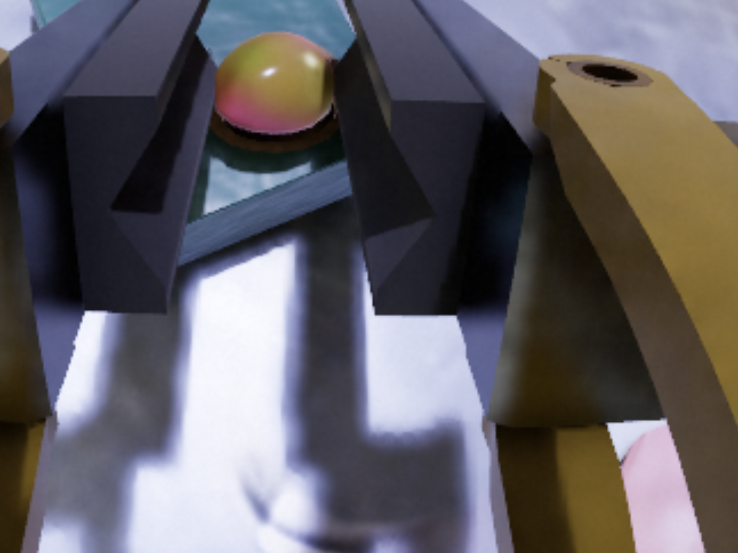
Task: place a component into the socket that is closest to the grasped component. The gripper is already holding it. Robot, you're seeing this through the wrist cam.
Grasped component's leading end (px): [270, 93]
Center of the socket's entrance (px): [279, 96]
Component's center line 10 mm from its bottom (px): [287, 63]
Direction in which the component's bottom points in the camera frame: [-0.30, 0.32, 0.90]
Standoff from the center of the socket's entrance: 11 mm
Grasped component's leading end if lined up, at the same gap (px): [287, 68]
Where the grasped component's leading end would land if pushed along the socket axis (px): [263, 119]
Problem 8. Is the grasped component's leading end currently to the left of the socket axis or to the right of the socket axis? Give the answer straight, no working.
Left
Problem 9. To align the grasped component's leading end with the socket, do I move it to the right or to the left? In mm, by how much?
Right, 2 mm
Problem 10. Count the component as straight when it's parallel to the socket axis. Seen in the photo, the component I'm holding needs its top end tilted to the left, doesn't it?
Yes
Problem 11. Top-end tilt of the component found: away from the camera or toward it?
The top end is tilted 6° away from the camera.
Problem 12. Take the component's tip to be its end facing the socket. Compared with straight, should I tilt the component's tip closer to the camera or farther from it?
Farther from the camera.
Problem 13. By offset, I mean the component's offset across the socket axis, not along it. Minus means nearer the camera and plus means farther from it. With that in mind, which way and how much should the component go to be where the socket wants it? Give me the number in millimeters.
+5 mm
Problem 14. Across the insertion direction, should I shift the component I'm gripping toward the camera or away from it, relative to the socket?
I should shift it away from the camera.
